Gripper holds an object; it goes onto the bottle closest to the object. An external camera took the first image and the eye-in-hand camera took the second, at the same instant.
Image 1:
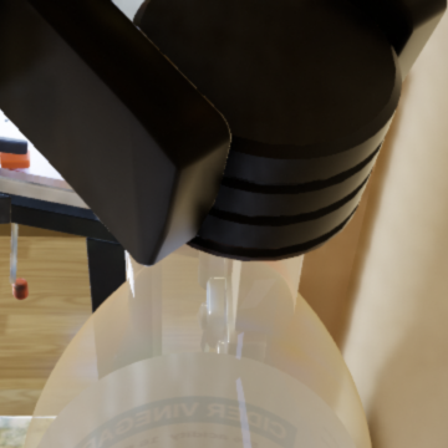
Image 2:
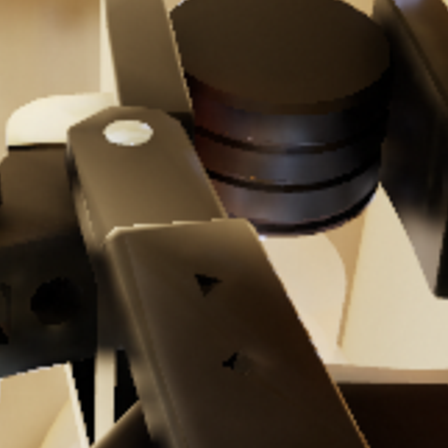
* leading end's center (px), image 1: (244, 163)
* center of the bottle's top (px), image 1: (216, 223)
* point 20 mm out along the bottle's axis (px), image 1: (224, 109)
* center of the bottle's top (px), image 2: (250, 270)
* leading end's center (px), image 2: (261, 163)
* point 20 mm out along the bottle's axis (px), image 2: (262, 163)
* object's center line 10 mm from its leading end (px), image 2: (268, 98)
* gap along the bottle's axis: 15 mm
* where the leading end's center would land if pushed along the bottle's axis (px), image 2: (253, 242)
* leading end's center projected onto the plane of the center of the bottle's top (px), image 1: (237, 247)
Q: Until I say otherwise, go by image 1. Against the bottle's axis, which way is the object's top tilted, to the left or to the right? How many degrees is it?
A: 5° right
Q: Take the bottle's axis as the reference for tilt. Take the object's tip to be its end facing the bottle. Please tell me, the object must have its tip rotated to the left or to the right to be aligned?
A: To the right.
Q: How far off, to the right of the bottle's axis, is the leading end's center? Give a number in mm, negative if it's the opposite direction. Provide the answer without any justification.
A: +3
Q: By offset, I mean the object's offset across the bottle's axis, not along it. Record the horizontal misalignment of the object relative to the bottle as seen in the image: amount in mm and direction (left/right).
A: 3 mm right
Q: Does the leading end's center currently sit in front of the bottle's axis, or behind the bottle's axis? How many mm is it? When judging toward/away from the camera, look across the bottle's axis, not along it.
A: 4 mm in front
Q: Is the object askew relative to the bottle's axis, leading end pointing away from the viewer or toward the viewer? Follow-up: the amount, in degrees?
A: 6° away
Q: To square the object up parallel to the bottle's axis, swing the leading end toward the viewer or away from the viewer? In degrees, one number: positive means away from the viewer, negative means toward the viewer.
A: -6
